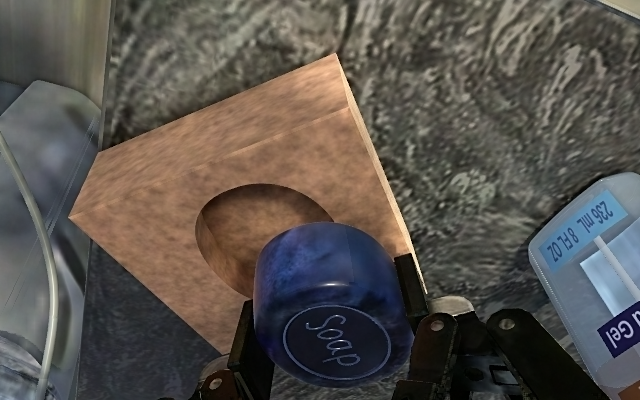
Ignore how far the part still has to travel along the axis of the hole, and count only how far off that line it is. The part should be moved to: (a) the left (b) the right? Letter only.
a

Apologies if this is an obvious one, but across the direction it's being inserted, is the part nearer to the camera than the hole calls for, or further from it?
further

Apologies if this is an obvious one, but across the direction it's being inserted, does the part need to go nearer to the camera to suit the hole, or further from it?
nearer
